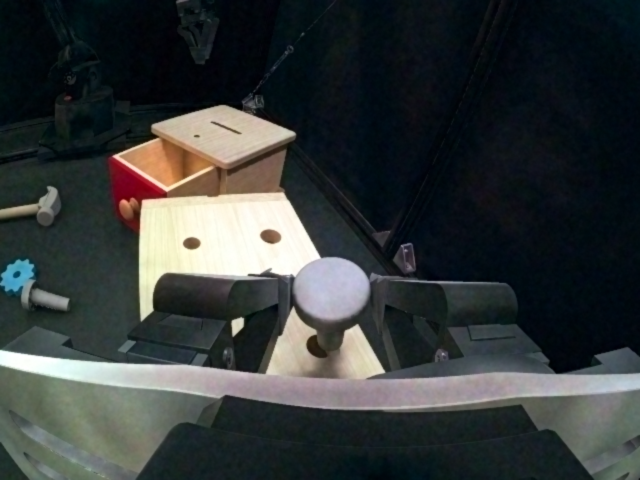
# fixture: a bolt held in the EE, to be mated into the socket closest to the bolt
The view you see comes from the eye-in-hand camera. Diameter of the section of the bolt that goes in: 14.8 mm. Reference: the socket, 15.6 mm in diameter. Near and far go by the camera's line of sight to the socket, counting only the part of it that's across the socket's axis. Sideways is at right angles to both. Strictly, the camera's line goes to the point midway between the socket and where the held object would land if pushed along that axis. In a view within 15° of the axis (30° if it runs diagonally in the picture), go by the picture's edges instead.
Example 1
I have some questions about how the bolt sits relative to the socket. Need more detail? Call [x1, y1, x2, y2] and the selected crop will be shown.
[270, 260, 390, 380]
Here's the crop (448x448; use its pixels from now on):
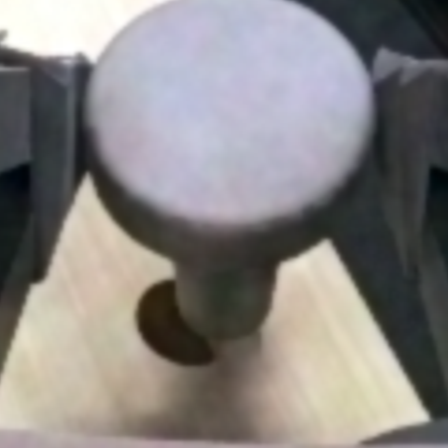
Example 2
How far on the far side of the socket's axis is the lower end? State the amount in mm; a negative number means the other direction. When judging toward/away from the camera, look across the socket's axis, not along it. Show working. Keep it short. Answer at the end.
Lower end at (224, 298), socket at (186, 321)
Gap along the axis ≈ 3.3 mm
Pushed straight in, it lands at (219, 309)
Its miss has a component of 25.1 px away from the camera
Scale that way ≈ 5.35 px/mm
Offset = 25.1 / 5.35 = 4.7 mm
Answer: +4.7
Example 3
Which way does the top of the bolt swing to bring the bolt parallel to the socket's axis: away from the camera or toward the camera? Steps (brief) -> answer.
Lower end at (224, 298)
50 mm back along its center line: (229, 122)
If it were straight, that would be at (336, 86)
The difference has a component of 66.2 px toward the camera
At about 5.95 px/mm, that's 66.2 / 5.95 = 11.1 mm
Its top leans asin(11.1 / 50) = 13° that way, so its lower end points away from the camera
Answer: Away
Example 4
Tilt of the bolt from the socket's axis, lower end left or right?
Right
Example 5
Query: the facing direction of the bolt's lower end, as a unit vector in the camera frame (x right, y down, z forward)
[0.02, 0.68, 0.74]
